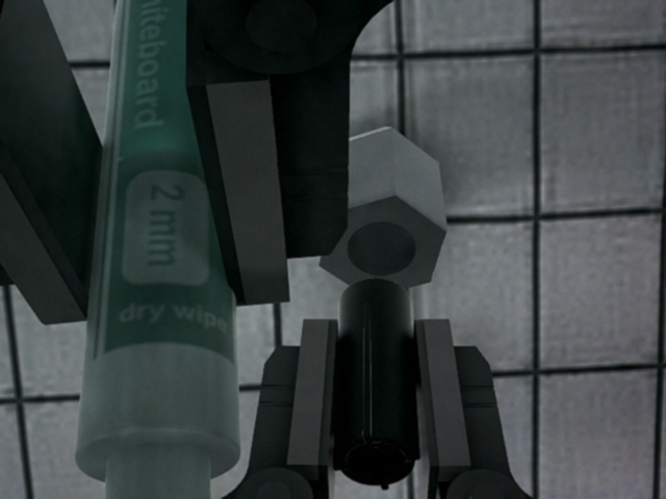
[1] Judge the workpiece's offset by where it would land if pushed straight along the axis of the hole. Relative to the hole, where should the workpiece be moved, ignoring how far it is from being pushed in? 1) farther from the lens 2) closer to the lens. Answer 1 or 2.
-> 1

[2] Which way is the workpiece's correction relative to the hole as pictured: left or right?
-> Right

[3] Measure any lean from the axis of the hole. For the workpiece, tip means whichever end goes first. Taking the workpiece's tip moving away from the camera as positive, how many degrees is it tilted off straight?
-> 2°
